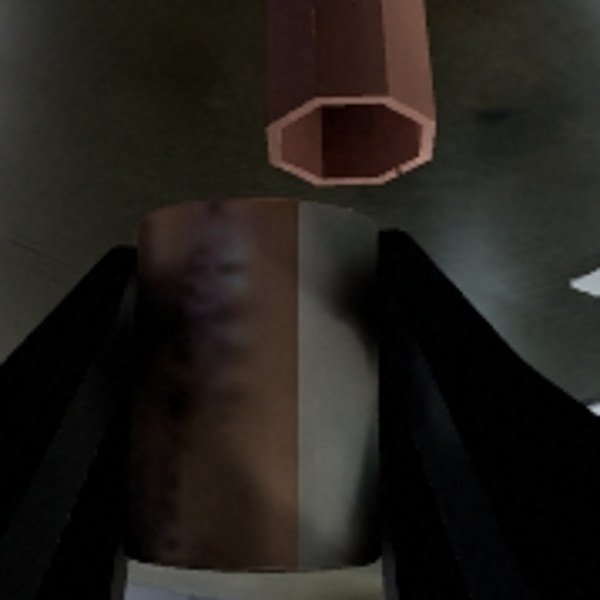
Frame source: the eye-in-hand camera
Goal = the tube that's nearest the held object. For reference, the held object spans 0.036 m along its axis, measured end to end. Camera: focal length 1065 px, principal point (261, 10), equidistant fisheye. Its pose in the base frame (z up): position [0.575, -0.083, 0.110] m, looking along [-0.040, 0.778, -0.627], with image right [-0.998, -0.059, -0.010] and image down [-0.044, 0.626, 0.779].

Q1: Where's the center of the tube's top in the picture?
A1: (351, 143)

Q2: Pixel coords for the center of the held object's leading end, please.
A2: (257, 226)

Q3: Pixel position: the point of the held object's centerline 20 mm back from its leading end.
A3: (255, 412)

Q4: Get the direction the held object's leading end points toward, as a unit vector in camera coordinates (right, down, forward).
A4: [0.01, -0.91, 0.41]

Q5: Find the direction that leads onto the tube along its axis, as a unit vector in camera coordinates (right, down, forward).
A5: [0.01, -0.78, 0.63]

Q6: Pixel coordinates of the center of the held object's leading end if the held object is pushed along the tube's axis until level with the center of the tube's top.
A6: (259, 126)

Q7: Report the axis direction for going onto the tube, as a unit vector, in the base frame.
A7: [0.00, 0.00, -1.00]

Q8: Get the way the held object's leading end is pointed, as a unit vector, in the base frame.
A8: [0.01, -0.25, -0.97]

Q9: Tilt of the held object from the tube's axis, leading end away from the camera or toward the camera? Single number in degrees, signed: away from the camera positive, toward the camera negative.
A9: -14

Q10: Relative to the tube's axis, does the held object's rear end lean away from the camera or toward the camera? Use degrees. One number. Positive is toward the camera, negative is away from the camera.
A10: -14

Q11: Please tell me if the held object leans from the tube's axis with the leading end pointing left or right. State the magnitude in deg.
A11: 1° right

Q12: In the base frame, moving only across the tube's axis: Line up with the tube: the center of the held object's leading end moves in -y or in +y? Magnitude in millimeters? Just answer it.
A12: 3.1 mm +y

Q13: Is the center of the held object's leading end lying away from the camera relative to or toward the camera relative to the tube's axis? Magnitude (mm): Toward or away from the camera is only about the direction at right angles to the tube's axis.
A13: 4.2 mm toward

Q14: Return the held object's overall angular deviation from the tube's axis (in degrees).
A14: 15
